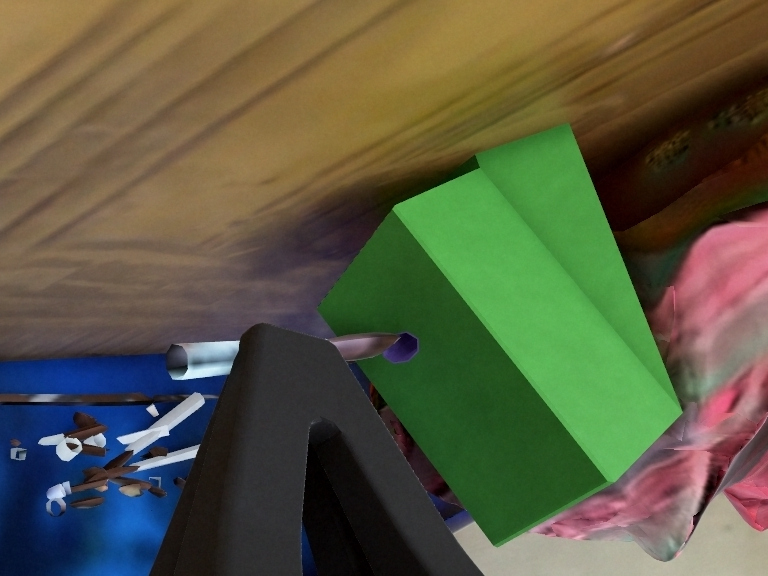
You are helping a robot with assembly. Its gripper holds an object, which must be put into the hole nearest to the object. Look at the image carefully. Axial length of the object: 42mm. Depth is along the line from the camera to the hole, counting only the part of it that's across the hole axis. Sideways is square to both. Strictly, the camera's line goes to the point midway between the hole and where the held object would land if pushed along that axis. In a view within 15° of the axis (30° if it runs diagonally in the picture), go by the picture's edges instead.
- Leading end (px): [389, 345]
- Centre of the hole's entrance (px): [400, 347]
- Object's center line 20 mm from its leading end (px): [301, 352]
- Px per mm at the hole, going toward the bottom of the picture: 6.1
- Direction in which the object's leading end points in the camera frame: [0.64, 0.00, 0.77]
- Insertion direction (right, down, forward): [0.67, -0.35, 0.66]
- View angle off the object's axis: 40°
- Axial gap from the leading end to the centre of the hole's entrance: 2.6 mm
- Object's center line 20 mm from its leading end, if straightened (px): [299, 399]
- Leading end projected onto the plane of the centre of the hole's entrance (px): [400, 338]
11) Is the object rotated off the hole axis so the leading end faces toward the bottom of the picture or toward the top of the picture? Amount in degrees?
Down, 16°
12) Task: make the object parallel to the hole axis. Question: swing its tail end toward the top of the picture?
No
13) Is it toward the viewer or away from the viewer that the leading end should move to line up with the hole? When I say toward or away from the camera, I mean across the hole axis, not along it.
Away
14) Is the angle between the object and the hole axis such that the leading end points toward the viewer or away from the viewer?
Away
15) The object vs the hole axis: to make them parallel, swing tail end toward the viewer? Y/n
No
